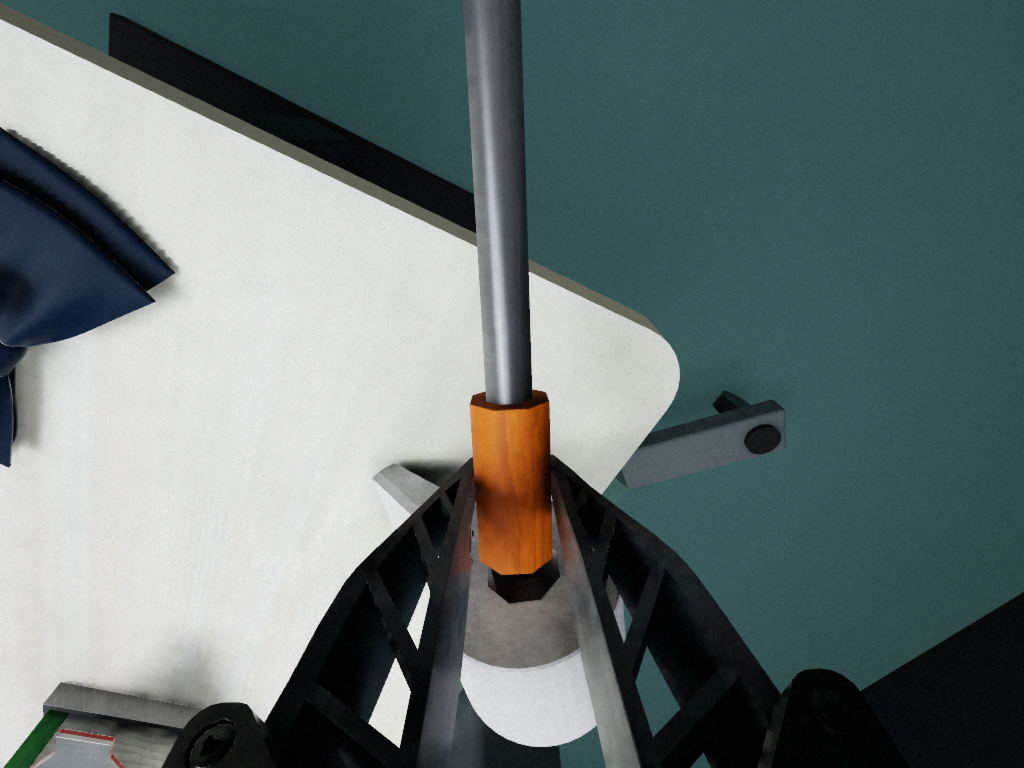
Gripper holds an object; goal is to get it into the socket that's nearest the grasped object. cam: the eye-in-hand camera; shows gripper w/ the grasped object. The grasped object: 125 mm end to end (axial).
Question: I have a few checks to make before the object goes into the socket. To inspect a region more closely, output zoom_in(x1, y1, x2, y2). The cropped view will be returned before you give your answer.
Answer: zoom_in(230, 280, 650, 700)
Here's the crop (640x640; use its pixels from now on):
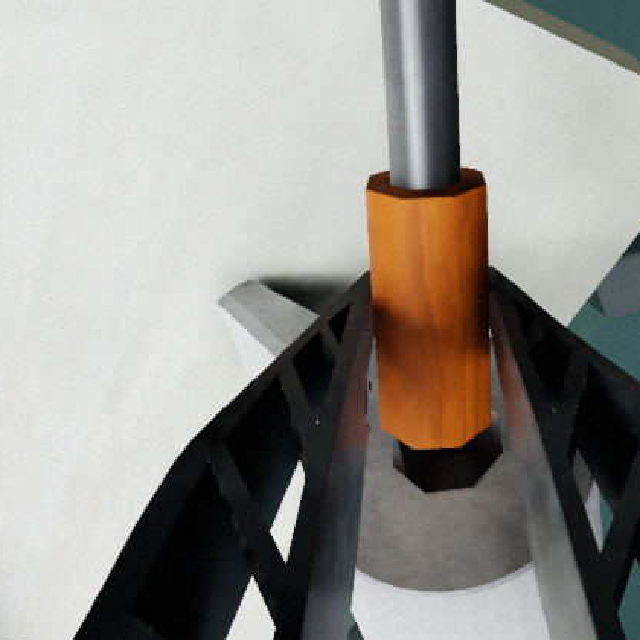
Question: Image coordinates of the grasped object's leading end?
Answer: x=435, y=413
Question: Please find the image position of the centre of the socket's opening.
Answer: x=446, y=439
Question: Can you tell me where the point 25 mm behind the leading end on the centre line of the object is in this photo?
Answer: x=429, y=267
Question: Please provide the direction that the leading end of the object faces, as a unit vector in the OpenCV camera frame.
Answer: [0.04, 0.97, 0.25]
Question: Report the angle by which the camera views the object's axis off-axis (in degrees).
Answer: 54
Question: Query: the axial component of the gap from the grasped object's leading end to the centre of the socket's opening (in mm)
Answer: 15.1
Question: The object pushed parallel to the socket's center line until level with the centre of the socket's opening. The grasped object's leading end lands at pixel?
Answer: x=450, y=472
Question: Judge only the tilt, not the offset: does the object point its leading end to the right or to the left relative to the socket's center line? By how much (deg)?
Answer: 10° left
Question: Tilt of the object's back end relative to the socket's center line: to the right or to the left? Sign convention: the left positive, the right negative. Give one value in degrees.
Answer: -10
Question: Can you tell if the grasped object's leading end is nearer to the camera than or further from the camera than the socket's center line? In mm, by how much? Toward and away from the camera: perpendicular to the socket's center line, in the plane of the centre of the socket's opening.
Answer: 6.5 mm nearer
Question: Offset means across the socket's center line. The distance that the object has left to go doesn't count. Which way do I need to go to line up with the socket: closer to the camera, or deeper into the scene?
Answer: Deeper into the scene.
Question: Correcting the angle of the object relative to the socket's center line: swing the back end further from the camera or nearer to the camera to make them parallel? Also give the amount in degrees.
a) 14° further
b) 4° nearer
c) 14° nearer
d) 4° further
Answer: c
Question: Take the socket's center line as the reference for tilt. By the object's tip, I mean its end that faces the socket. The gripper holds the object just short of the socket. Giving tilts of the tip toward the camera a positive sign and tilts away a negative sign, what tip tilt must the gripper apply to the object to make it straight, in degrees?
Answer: -14°
